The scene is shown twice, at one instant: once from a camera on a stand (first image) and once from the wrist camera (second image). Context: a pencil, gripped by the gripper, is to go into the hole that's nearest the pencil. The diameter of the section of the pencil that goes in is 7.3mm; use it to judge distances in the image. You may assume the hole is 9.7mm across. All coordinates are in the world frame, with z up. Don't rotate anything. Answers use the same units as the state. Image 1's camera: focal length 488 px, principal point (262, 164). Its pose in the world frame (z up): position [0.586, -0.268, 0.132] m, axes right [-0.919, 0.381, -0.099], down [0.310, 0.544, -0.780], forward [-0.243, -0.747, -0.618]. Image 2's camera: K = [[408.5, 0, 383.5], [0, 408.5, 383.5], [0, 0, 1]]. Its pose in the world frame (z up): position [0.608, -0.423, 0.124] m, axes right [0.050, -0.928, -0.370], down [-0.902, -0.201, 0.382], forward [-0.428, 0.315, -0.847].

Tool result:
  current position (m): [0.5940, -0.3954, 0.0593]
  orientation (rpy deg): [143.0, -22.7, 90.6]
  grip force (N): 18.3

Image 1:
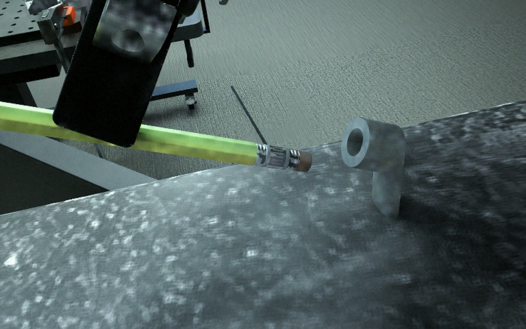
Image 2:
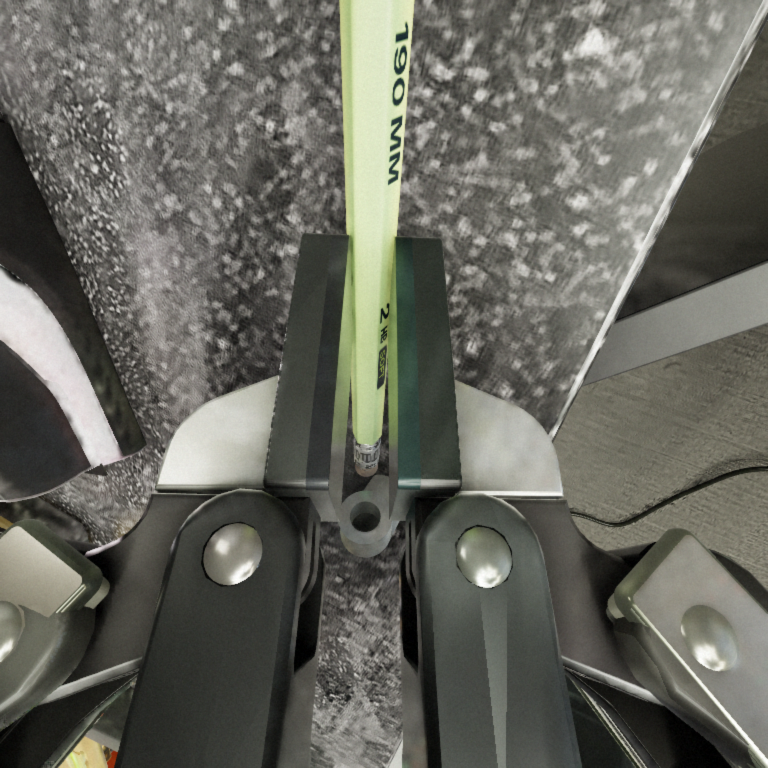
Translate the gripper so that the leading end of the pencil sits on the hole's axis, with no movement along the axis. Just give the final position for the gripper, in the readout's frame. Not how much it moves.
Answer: [0.5896, -0.3984, 0.0672]
